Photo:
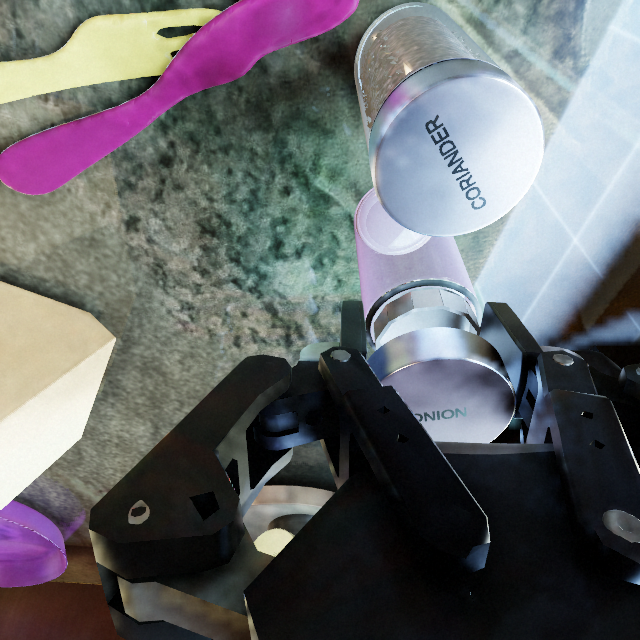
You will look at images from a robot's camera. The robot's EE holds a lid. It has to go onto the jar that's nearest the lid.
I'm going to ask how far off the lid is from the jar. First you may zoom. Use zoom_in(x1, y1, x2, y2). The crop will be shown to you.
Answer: zoom_in(290, 260, 550, 520)
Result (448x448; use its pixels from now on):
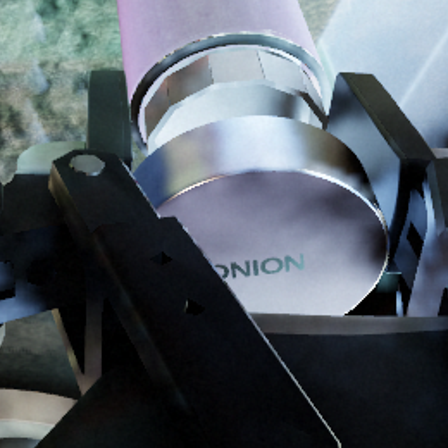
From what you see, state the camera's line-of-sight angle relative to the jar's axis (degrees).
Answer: 47 deg
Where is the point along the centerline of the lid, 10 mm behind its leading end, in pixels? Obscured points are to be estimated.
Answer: (251, 254)
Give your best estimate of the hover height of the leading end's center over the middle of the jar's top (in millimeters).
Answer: 25 mm
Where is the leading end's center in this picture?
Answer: (242, 211)
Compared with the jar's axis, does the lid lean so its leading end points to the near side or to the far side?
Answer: far side
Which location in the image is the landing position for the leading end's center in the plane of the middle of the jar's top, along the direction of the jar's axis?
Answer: (220, 113)
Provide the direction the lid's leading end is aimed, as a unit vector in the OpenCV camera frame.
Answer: [0.02, -0.61, 0.79]
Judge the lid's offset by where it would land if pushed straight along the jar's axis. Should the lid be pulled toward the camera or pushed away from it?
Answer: pushed
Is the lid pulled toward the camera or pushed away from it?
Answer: pulled
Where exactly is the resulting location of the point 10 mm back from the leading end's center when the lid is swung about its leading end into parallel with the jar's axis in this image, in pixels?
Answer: (252, 257)
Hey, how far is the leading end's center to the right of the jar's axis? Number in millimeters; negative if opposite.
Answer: -2
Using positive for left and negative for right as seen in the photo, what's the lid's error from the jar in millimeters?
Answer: +2 mm
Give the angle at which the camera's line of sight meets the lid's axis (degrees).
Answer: 46 deg
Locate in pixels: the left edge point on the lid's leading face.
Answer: (122, 234)
